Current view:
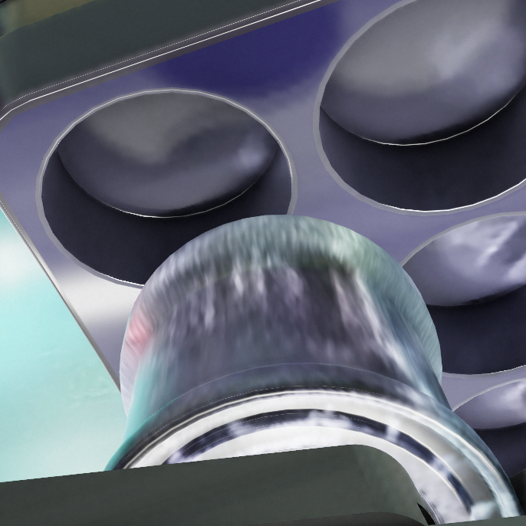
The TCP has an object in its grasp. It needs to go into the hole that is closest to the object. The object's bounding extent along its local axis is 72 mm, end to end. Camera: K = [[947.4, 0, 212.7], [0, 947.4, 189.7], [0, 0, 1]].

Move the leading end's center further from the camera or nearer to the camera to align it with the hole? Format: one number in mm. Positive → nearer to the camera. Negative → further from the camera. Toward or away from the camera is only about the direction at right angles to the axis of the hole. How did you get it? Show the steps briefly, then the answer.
Leading end at (277, 356), hole at (166, 196)
Gap along the axis ≈ 69.9 mm
Pushed straight in, it lands at (257, 173)
Its miss has a component of 18.9 px nearer to the camera
Scale that way ≈ 2.73 px/mm
Offset = 18.9 / 2.73 = 6.9 mm
So: -6.9

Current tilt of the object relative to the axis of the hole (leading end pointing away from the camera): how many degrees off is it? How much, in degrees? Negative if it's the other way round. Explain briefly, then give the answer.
Leading end at (277, 356)
30 mm back along its center line: (286, 430)
If it were straight, that would be at (290, 466)
The difference has a component of 29.4 px nearer to the camera
At about 3.07 px/mm, that's 29.4 / 3.07 = 9.6 mm
Its rear end leans asin(9.6 / 30) = 19° that way, so its leading end points further from the camera
So: 19

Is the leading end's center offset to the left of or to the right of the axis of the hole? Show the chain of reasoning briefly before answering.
Leading end at (277, 356), hole at (166, 196)
Gap along the axis ≈ 69.9 mm
Pushed straight in, it lands at (257, 173)
Its miss has a component of 91.9 px to the right
Scale that way ≈ 3.45 px/mm
Offset = 91.9 / 3.45 = 26.6 mm
So: Right

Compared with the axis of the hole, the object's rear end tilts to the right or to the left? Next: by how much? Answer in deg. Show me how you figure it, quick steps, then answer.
Leading end at (277, 356)
30 mm back along its center line: (286, 430)
If it were straight, that would be at (290, 466)
The difference has a component of 3.8 px to the left
At about 4.95 px/mm, that's 3.8 / 4.95 = 0.8 mm
Its rear end leans asin(0.8 / 30) = 2° that way, so its leading end points to the right
So: 2° left

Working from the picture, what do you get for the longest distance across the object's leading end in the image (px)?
307

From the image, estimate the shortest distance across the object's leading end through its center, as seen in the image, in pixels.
270

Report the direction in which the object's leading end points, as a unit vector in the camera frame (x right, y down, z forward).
[0.01, -0.33, 0.94]

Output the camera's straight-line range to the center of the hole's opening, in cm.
27.7 cm

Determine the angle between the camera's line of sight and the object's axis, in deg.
29
